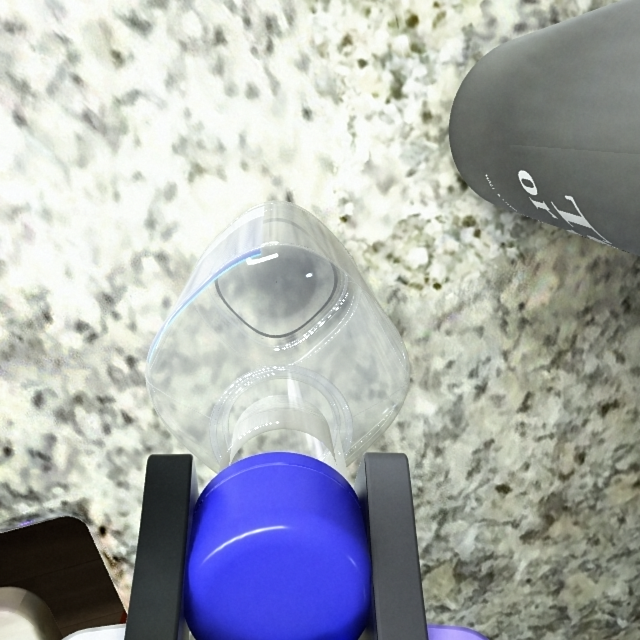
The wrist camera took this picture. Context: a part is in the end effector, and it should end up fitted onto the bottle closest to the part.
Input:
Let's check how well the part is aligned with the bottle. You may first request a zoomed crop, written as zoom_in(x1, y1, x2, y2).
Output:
zoom_in(80, 280, 440, 640)
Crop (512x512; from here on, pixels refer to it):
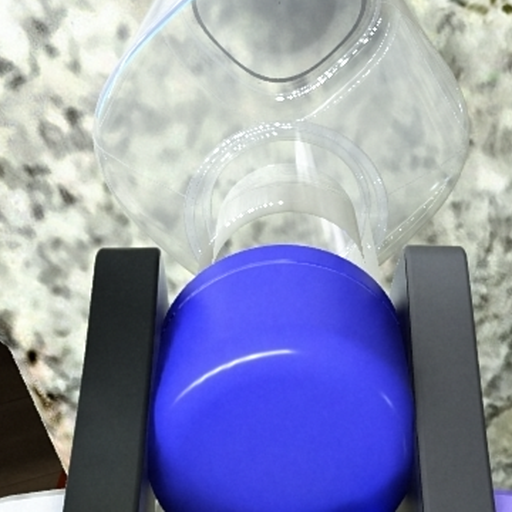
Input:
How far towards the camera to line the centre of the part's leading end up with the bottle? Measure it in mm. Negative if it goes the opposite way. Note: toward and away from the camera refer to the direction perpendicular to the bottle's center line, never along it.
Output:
0
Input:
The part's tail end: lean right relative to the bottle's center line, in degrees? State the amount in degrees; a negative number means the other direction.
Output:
0
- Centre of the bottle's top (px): [289, 284]
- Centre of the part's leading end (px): [281, 354]
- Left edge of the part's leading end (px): [157, 360]
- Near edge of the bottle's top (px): [287, 198]
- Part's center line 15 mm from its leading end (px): [283, 436]
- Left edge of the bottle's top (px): [195, 287]
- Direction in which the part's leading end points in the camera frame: [-0.08, -0.28, 0.96]
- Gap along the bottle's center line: 16 mm
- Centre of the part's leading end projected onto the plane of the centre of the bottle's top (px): [280, 287]
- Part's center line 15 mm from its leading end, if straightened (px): [283, 436]
